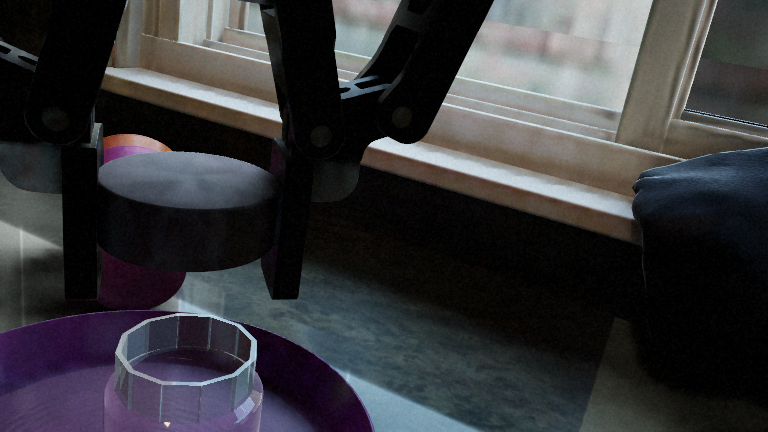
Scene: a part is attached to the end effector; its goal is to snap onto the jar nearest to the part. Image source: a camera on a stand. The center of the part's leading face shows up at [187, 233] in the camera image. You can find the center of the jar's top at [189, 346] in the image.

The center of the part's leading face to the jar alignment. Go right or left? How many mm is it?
right, 2 mm

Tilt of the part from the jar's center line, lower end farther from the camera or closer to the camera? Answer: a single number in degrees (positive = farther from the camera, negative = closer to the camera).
1

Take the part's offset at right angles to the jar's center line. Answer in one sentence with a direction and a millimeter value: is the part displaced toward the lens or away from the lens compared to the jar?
It is displaced 3 mm toward the lens.

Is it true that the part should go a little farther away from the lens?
Yes

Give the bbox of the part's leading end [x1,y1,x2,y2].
[94, 202, 274, 272]

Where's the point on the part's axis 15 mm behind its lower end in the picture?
[190, 177]

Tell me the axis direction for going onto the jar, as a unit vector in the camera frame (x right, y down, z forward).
[-0.15, 0.93, 0.32]

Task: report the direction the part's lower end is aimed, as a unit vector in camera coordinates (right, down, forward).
[-0.15, 0.92, 0.35]

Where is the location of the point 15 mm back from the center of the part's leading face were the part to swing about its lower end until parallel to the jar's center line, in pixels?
[191, 176]

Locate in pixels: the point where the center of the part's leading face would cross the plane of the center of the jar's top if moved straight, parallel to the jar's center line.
[180, 351]
